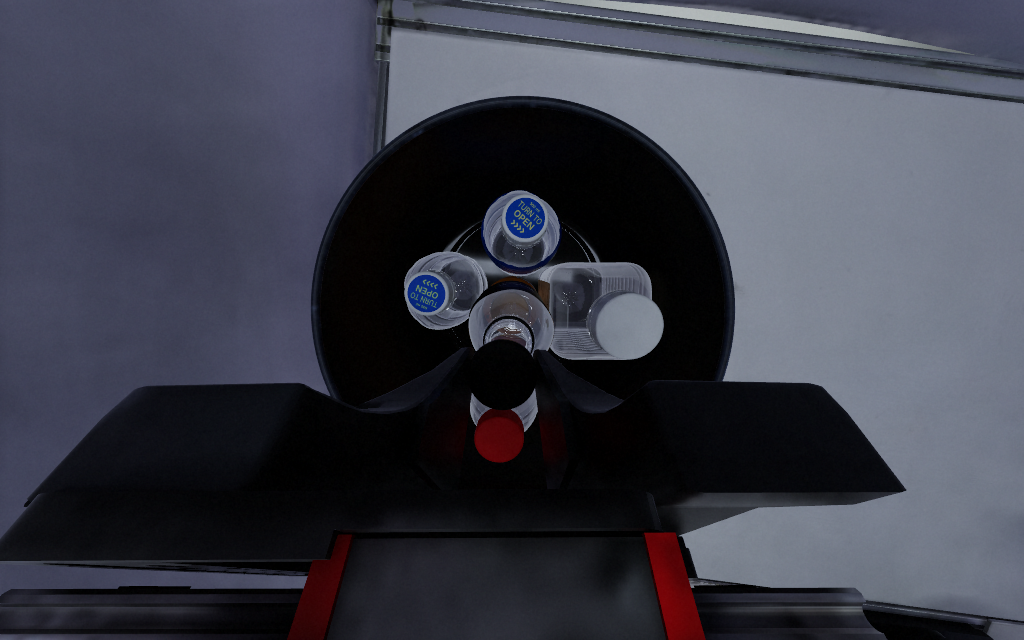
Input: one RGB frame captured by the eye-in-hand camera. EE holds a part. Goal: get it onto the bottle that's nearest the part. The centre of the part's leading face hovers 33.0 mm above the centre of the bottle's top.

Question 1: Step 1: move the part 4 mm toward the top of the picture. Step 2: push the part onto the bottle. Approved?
No. Tilt the part's back end 12° toward the bottom of the picture, pivoting on its leading end. Then make that move, and guide it straight on.
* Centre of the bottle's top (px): [507, 346]
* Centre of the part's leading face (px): [503, 372]
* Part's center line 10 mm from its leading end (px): [502, 374]
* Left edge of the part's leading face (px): [470, 371]
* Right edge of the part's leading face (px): [536, 372]
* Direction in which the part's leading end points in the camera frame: [0.00, 0.06, 1.00]
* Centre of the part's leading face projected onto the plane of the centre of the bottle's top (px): [506, 353]
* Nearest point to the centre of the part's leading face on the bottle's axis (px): [504, 362]
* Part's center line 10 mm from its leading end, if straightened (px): [501, 379]
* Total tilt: 12°
